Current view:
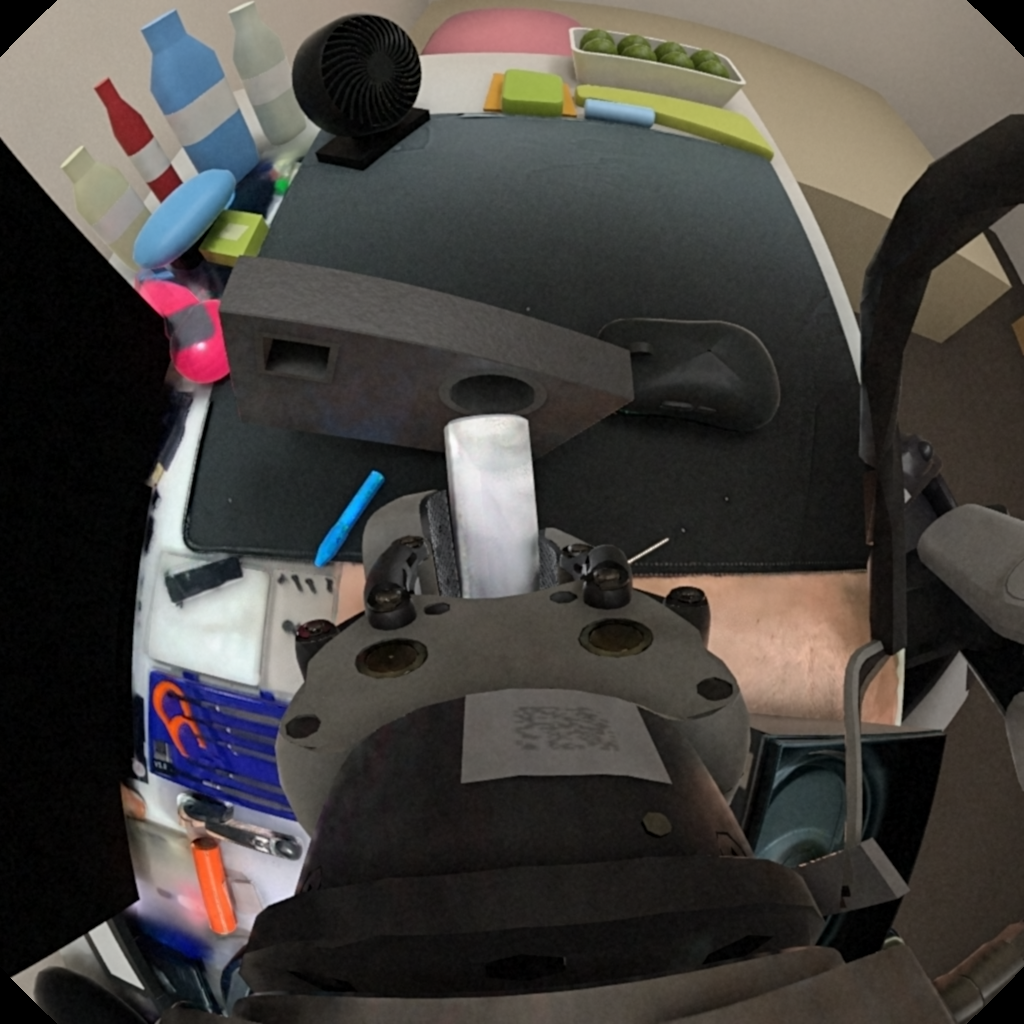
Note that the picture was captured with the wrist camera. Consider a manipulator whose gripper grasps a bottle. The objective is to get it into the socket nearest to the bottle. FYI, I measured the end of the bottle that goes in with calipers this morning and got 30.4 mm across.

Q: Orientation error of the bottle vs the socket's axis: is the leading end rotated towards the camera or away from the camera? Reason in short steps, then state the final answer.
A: If it were straight, the bottle would be seen about 66° from end-on
It's seen about 80° from end-on
Its tail end leans 80 - 66 = 14° away from the camera, so its leading end points towards the camera
=> towards

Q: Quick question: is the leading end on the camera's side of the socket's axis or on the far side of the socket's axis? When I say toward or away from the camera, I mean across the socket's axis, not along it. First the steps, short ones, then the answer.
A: Leading end at [485, 419], socket at [492, 395]
Gap along the axis ≈ 8.7 mm
Pushed straight in, it lands at [486, 397]
Its miss has a component of 2.3 px away from the camera
Scale that way ≈ 1.22 px/mm
Offset = 2.3 / 1.22 = 1.9 mm
=> far side

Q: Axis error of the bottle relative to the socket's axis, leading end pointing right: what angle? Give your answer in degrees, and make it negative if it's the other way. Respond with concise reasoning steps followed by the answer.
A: Leading end at [485, 419]
50 mm back along its center line: [497, 556]
If it were straight, that would be at [480, 556]
The difference has a component of 17.4 px right
At about 2.86 px/mm, that's 17.4 / 2.86 = 6.1 mm
Its tail end leans asin(6.1 / 50) = 7° that way, so its leading end points left
=> -7

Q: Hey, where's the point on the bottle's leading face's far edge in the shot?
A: [484, 425]

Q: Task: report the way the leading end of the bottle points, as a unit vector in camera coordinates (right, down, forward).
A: [-0.09, -1.00, -0.02]

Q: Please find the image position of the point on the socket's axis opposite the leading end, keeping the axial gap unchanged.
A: [491, 417]
